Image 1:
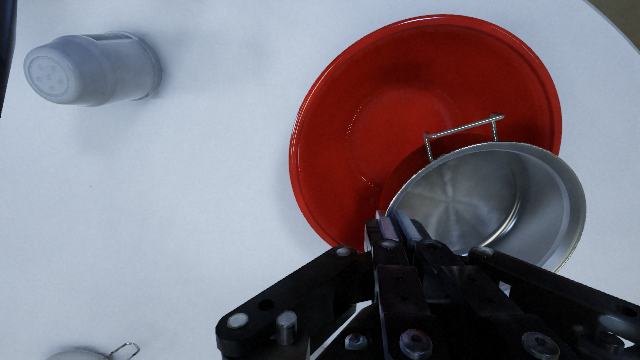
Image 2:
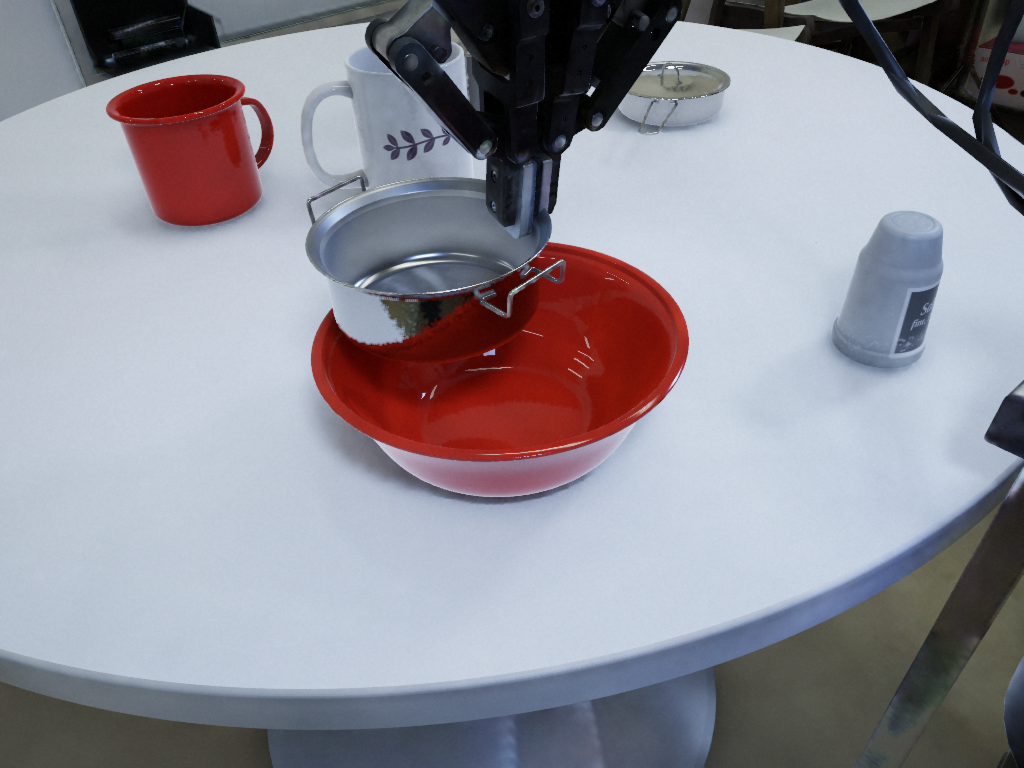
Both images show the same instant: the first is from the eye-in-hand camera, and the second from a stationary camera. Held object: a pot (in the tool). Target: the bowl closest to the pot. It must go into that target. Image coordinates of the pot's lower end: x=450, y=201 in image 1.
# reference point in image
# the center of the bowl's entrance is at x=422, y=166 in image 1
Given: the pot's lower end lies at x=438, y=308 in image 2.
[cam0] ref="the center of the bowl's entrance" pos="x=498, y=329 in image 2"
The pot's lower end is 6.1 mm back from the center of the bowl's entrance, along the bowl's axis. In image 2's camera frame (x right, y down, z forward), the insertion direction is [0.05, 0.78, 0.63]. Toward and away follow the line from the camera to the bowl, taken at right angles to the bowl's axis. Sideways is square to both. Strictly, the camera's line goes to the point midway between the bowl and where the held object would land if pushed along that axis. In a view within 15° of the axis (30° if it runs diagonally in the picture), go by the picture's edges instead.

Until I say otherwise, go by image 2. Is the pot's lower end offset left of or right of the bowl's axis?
Left
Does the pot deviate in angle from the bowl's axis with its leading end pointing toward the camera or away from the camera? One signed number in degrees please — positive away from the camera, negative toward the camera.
0
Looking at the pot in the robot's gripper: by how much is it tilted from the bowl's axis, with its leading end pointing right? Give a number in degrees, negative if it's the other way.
0
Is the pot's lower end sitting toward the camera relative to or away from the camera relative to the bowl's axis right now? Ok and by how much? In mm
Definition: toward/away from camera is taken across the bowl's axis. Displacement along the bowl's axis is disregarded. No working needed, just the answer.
Away, 11.3 mm
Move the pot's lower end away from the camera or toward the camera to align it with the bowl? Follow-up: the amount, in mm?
Toward, 11.3 mm
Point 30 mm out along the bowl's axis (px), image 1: x=439, y=187
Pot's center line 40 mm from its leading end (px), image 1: x=479, y=238
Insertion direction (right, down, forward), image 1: [0.00, -0.41, 0.91]
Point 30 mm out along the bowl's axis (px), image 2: x=494, y=269
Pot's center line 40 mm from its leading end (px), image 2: x=429, y=227
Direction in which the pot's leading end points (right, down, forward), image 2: [0.04, 0.78, 0.62]
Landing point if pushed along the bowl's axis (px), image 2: x=440, y=320
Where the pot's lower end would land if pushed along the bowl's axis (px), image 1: x=446, y=196
